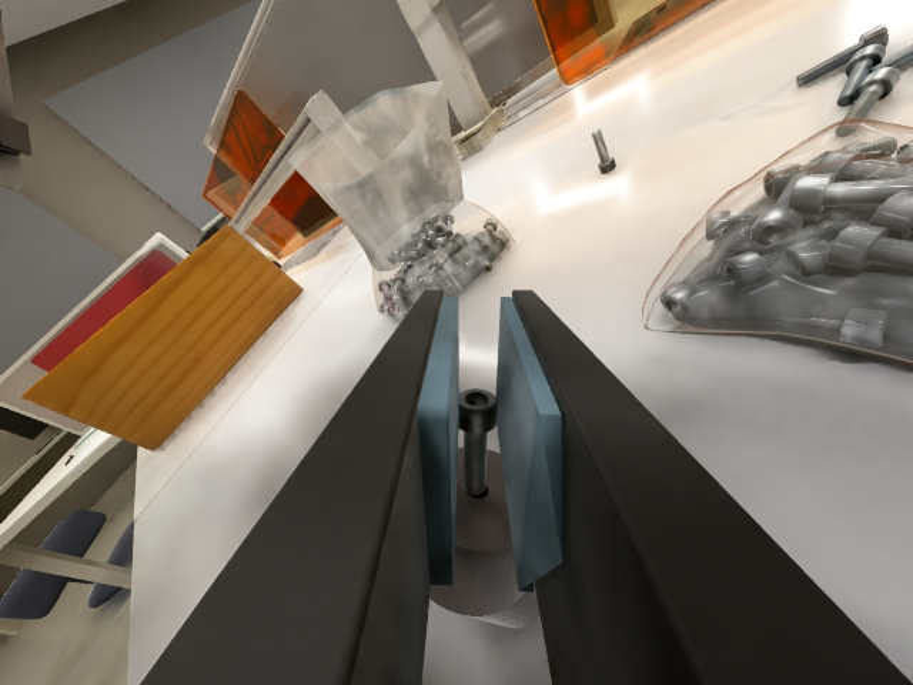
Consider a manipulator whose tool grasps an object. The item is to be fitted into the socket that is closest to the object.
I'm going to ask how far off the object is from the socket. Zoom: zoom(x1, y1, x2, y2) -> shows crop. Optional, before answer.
zoom(400, 380, 590, 570)
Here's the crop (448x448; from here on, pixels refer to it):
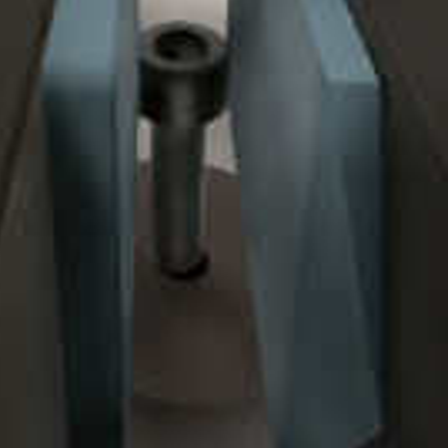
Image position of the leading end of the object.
(176, 253)
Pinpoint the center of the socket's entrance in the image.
(180, 258)
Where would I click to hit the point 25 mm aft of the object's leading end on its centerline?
(179, 54)
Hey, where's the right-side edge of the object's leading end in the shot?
(202, 256)
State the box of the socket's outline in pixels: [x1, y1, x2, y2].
[152, 237, 209, 281]
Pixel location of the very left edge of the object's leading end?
(150, 250)
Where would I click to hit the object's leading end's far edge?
(178, 233)
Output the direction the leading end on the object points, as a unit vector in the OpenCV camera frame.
[0.01, 0.92, 0.39]
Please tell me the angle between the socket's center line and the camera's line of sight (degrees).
47.2°
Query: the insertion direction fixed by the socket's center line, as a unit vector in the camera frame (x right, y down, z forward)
[-0.08, 0.94, 0.32]
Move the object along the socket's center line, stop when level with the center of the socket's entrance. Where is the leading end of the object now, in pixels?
(173, 272)
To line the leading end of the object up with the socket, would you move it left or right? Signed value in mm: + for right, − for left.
0.6
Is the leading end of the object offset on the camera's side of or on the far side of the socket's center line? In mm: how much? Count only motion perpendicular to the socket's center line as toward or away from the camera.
Camera's side, 2.2 mm
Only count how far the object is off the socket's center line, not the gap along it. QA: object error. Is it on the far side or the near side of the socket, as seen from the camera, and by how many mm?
Near side, 2.2 mm
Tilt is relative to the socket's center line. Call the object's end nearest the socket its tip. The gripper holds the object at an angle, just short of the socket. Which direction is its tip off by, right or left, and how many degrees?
Right, 4.4 degrees
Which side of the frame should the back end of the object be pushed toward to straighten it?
Right
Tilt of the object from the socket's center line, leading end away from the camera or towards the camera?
Away
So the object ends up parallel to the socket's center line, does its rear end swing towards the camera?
No
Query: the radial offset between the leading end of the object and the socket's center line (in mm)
2.3 mm
